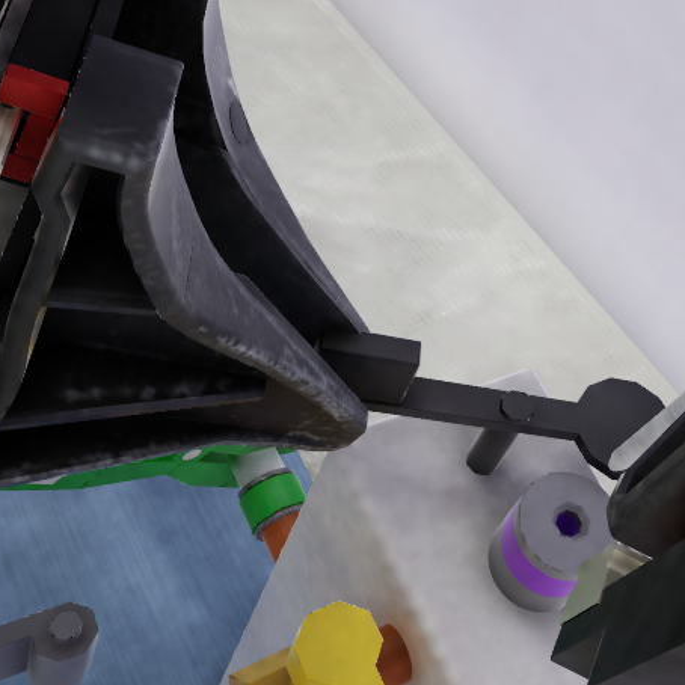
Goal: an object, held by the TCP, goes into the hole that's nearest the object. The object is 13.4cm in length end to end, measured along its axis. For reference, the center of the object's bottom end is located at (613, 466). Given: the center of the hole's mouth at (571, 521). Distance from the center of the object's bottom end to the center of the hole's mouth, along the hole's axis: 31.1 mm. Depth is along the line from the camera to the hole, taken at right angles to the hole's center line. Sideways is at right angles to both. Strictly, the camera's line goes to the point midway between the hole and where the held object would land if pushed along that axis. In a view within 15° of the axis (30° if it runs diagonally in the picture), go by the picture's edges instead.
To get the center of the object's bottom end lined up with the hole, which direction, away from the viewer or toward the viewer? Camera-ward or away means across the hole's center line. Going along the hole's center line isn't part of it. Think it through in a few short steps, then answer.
Lower end at (613, 466), hole at (571, 521)
Gap along the axis ≈ 31.1 mm
Pushed straight in, it lands at (564, 524)
Its miss has a component of 7.1 px toward the viewer
Scale that way ≈ 3.44 px/mm
Offset = 7.1 / 3.44 = 2.1 mm
Answer: Away
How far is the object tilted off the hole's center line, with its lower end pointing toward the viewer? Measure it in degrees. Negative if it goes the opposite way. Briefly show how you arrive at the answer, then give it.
Lower end at (613, 466)
30 mm back along its center line: (677, 413)
If it were straight, that would be at (667, 400)
The difference has a component of 3.2 px toward the viewer
At about 3.51 px/mm, that's 3.2 / 3.51 = 0.9 mm
Its upper end leans asin(0.9 / 30) = 2° that way, so its lower end points away from the viewer
Answer: -2
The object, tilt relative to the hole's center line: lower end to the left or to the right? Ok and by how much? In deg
6° left
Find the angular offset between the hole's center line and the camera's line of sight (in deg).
34
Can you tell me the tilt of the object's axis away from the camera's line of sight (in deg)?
36
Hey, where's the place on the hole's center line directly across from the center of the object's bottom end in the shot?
(619, 462)
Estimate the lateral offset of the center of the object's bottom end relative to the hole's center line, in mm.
2.2
